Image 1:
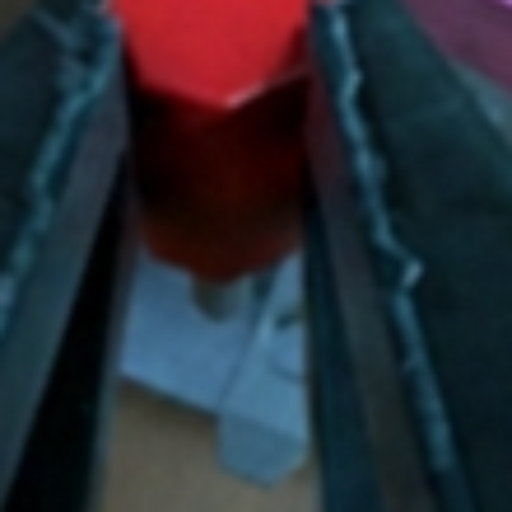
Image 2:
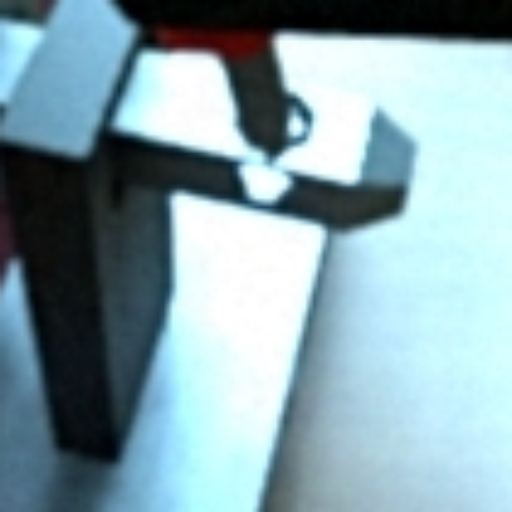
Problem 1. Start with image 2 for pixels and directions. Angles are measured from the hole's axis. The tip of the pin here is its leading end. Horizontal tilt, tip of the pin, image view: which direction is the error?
Right

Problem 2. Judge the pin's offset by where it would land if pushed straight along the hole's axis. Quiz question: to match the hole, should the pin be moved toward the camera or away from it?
Away from it

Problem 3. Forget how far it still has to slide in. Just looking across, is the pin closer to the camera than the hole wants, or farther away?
closer

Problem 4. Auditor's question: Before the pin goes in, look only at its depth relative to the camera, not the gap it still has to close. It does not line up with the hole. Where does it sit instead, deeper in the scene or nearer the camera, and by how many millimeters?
Nearer the camera, 8.8 mm
